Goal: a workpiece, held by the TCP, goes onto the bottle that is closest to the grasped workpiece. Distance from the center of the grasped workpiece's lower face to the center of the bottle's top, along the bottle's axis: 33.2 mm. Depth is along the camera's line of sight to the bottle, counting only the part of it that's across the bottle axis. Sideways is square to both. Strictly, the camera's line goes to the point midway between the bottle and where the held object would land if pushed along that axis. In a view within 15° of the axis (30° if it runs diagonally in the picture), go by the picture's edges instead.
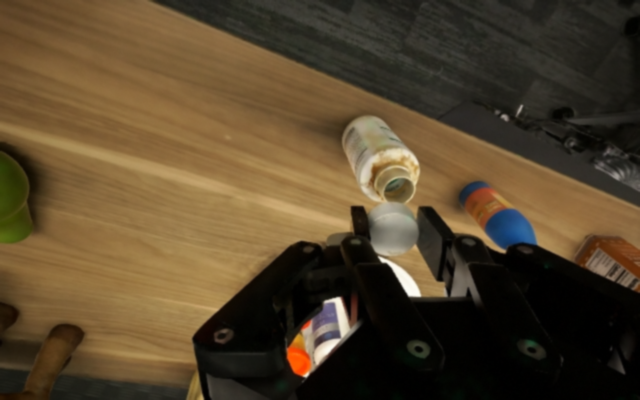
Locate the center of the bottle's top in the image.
(398, 191)
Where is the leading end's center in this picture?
(389, 223)
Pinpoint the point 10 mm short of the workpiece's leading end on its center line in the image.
(392, 234)
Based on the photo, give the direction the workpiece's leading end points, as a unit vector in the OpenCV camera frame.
[0.01, -0.49, 0.87]
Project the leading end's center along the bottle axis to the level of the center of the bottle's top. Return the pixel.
(374, 192)
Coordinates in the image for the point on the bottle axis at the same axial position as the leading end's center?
(417, 222)
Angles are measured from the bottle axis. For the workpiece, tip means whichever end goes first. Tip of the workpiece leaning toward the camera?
No
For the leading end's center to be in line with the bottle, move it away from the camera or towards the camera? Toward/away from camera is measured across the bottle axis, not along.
away
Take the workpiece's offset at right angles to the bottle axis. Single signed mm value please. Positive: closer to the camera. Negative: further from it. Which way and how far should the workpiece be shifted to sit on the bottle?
-8.3
